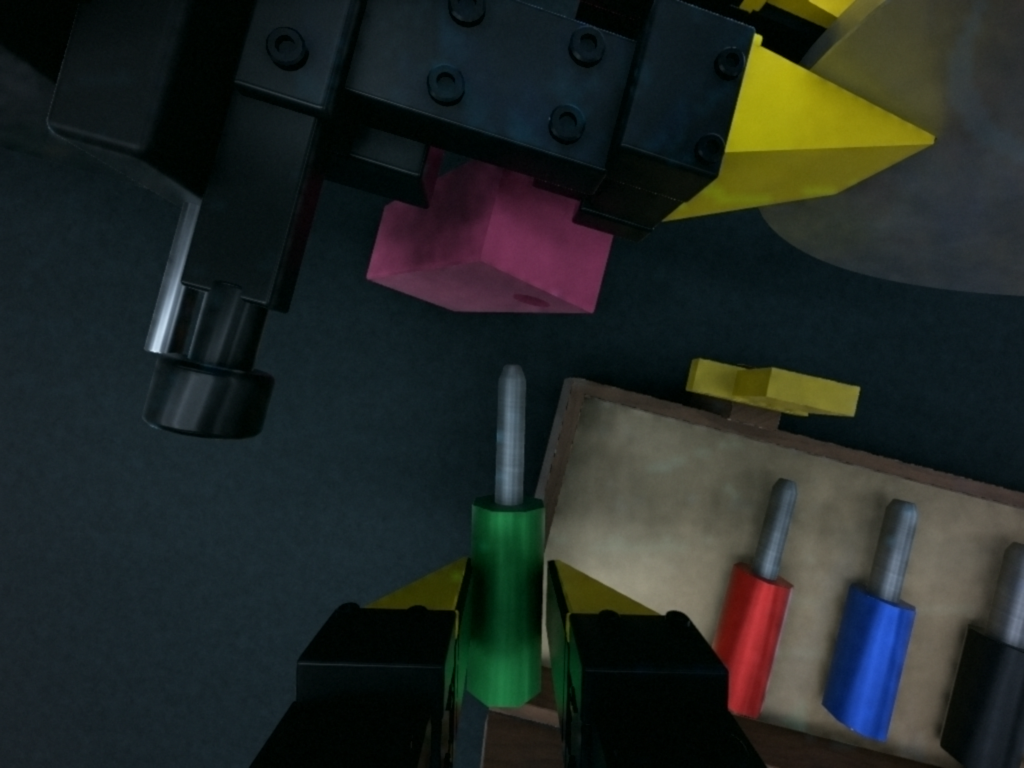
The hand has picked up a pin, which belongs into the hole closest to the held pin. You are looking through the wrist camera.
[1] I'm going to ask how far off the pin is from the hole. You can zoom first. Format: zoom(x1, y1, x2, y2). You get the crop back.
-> zoom(370, 280, 640, 550)
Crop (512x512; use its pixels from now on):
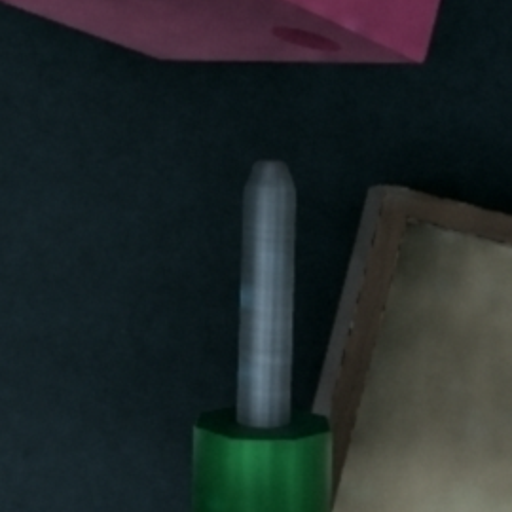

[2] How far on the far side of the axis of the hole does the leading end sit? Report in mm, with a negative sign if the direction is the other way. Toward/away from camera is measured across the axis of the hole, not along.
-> -2.6

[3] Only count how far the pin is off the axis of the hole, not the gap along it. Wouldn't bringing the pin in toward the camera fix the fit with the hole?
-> No

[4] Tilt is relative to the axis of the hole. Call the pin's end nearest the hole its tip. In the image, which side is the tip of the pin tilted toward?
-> Left

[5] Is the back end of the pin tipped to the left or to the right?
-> right

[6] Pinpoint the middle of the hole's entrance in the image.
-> (305, 39)

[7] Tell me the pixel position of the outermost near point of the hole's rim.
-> (307, 31)

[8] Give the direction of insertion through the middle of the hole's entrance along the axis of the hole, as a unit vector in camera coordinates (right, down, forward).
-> [0.25, -0.97, 0.01]

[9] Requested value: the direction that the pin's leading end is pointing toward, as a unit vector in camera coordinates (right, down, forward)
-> [0.03, -1.00, 0.03]

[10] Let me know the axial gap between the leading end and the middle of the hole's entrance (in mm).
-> 17.8 mm

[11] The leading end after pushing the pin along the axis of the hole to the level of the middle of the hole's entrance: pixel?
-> (303, 34)
